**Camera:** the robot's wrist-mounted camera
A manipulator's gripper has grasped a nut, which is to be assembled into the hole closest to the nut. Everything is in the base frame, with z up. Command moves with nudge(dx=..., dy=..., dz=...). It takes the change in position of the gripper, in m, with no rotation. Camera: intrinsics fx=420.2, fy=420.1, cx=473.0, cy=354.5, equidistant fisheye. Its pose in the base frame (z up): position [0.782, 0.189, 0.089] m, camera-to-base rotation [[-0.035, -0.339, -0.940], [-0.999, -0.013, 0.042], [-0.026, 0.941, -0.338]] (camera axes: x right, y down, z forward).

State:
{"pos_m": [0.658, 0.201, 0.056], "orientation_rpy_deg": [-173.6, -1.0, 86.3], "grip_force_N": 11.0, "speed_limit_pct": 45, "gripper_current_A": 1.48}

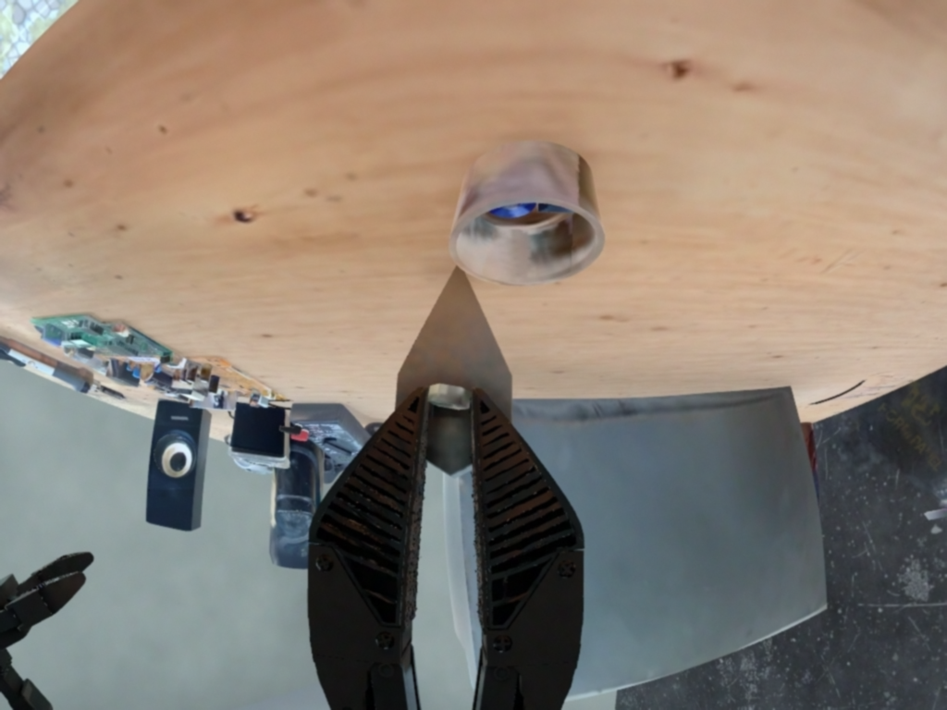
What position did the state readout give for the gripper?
[0.658, 0.201, 0.056]
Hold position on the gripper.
nudge(dx=0.000, dy=0.000, dz=0.000)
